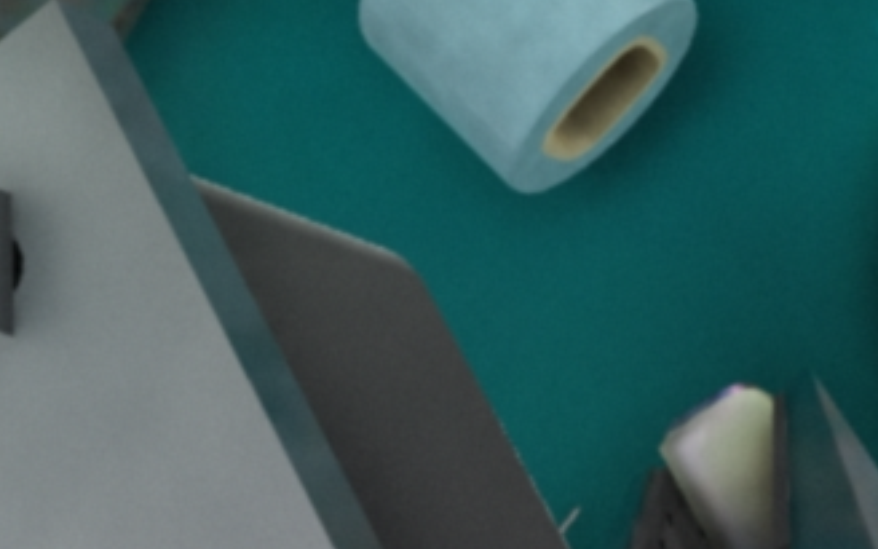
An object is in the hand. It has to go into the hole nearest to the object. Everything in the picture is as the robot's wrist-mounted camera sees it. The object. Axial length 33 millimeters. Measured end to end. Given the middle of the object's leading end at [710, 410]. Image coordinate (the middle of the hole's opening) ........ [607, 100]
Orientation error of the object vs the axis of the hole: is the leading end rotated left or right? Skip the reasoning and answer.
right
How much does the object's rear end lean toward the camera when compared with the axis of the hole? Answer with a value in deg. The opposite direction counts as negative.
+15
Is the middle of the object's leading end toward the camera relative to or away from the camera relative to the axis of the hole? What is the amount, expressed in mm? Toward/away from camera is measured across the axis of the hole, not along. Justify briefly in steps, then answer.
Leading end at [710, 410], hole at [607, 100]
Gap along the axis ≈ 36.9 mm
Pushed straight in, it lands at [513, 213]
Its miss has a component of 11.9 px away from the camera
Scale that way ≈ 2.3 px/mm
Offset = 11.9 / 2.3 = 5.2 mm
=> away, 5.2 mm
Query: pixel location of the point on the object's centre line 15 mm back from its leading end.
[766, 507]
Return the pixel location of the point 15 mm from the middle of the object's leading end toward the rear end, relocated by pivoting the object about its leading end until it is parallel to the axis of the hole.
[790, 489]
